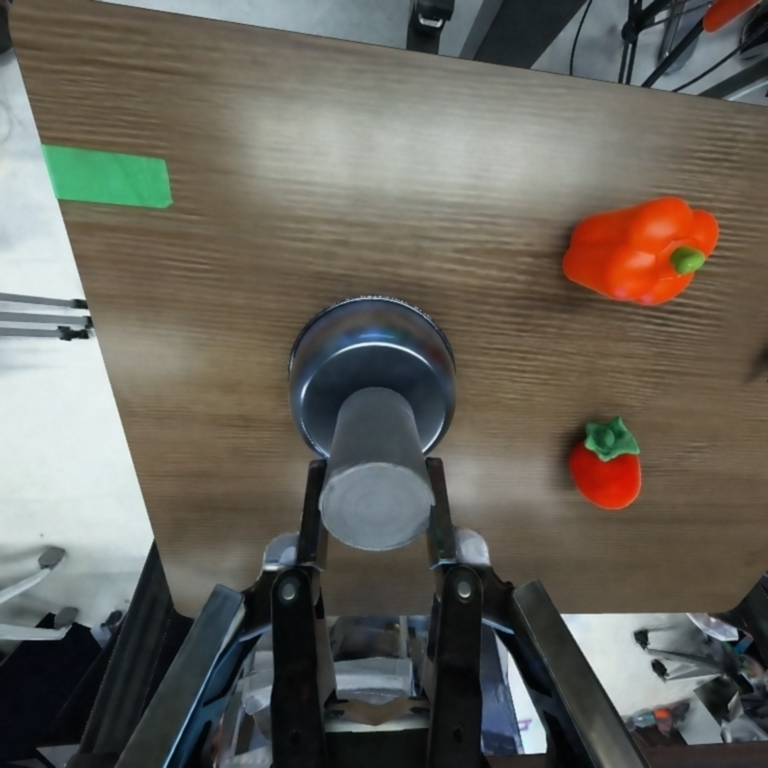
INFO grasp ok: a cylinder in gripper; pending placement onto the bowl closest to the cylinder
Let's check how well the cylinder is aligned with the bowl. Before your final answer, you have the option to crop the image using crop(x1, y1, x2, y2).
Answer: crop(230, 280, 480, 530)
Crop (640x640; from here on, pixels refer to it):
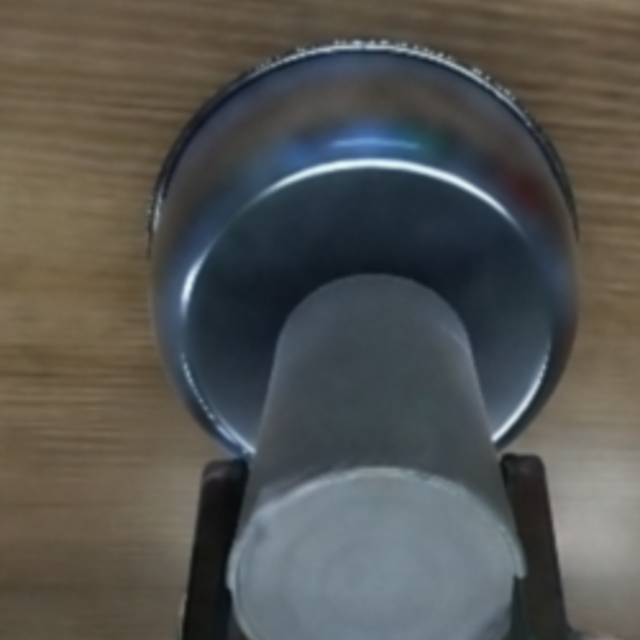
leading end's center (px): (373, 362)
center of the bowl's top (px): (370, 343)
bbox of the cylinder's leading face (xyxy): [276, 273, 471, 442]
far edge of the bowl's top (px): (380, 496)
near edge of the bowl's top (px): (358, 156)
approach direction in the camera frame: [-0.06, -0.39, 0.92]
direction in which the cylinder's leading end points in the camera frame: [-0.03, -0.39, 0.92]
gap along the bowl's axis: 2.3 mm
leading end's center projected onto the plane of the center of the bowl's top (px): (373, 356)
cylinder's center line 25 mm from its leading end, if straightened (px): (378, 428)
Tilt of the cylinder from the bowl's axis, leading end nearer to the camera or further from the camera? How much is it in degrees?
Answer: 0 degrees
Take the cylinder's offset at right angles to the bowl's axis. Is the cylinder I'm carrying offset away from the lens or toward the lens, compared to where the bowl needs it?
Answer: It's offset away from the lens.
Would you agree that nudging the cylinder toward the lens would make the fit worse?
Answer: No
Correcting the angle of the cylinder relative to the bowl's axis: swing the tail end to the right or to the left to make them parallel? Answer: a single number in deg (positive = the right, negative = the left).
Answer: 1
